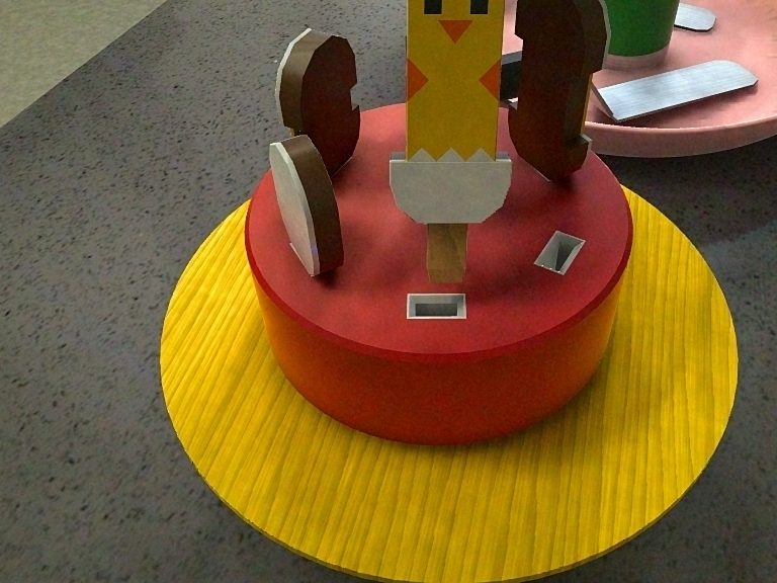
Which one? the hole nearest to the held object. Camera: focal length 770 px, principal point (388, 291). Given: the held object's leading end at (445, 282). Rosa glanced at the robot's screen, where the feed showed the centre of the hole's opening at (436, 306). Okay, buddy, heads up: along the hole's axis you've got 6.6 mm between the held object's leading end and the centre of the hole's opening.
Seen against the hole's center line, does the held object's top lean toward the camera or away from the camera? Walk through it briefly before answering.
If it were straight, the held object would be seen about 43° from end-on
It's seen about 65° from end-on
Its top leans 65 - 43 = 22° away from the camera, so its bottom points toward the camera
So: away

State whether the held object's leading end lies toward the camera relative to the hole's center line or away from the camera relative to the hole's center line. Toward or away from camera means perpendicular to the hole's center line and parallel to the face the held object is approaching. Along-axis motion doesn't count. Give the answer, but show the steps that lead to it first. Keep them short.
Bottom at (445, 282), hole at (436, 306)
Gap along the axis ≈ 6.6 mm
Pushed straight in, it lands at (445, 301)
Its miss has a component of 5.0 px away from the camera
Scale that way ≈ 3.11 px/mm
Offset = 5.0 / 3.11 = 1.6 mm
So: away

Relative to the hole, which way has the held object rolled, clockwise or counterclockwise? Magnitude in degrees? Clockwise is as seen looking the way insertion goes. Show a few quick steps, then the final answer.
Across its bottom, its midline runs from (428, 282) to (462, 282)
Matched to the hole, that would run from (428, 281) to (462, 282)
So it's rolled about 2° counterclockwise
So: counterclockwise, 2°

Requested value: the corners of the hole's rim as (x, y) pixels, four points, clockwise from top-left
(411, 297), (460, 296), (461, 315), (411, 315)

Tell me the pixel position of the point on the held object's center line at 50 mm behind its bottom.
(452, 61)

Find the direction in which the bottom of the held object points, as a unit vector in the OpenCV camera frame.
[0.00, 0.90, 0.43]

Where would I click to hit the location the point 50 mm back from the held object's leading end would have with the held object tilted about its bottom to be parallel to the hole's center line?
(447, 97)

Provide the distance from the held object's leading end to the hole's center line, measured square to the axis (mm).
2.7 mm
